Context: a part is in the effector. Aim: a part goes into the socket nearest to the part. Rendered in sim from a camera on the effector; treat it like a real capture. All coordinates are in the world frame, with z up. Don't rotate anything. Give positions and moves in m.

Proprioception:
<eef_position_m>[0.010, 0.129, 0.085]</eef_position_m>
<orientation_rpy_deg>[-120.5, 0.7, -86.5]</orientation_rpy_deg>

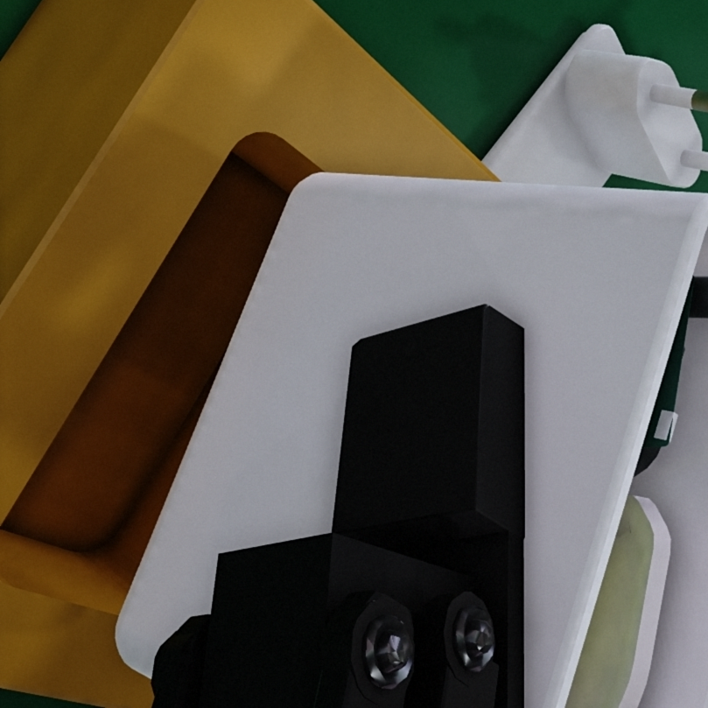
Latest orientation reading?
[-120.5, 0.7, -86.5]

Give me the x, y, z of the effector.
[0.010, 0.129, 0.085]

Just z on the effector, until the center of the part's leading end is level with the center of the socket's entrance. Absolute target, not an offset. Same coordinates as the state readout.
[0.010, 0.129, 0.068]
